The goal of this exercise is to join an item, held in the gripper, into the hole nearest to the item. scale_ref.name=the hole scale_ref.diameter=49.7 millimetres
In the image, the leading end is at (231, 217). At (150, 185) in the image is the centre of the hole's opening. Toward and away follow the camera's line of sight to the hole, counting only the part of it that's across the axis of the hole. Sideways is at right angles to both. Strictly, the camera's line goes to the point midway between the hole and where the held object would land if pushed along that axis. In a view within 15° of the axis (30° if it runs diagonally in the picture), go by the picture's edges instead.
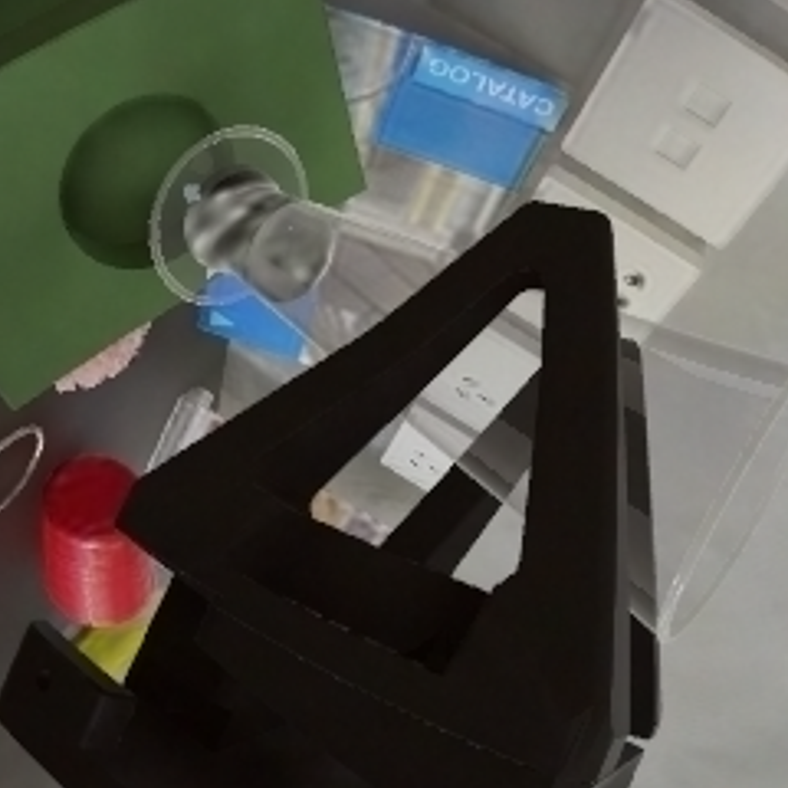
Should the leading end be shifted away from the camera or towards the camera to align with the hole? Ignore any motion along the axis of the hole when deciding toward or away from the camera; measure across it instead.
Towards
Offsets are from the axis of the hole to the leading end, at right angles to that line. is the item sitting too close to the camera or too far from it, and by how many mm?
too far from the camera, 12.5 mm
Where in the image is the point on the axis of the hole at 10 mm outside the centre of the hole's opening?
(163, 201)
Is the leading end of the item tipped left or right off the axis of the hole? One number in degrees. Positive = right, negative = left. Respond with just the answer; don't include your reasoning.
-9
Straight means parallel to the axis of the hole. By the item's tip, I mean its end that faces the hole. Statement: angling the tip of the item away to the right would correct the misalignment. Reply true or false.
true
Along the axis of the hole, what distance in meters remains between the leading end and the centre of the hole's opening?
0.0179 m
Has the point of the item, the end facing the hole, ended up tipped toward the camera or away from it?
Away from it
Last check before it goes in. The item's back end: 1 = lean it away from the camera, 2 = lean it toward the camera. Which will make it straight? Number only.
1
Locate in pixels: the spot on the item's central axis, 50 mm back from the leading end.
(357, 292)
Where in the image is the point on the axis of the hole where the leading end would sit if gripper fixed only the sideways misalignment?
(174, 215)
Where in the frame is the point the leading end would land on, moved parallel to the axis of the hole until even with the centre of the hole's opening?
(204, 188)
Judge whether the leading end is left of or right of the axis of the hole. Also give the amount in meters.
Right, 0.0104 m
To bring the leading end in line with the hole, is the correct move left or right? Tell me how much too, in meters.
Left, 0.0104 m
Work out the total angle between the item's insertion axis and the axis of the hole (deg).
9 deg
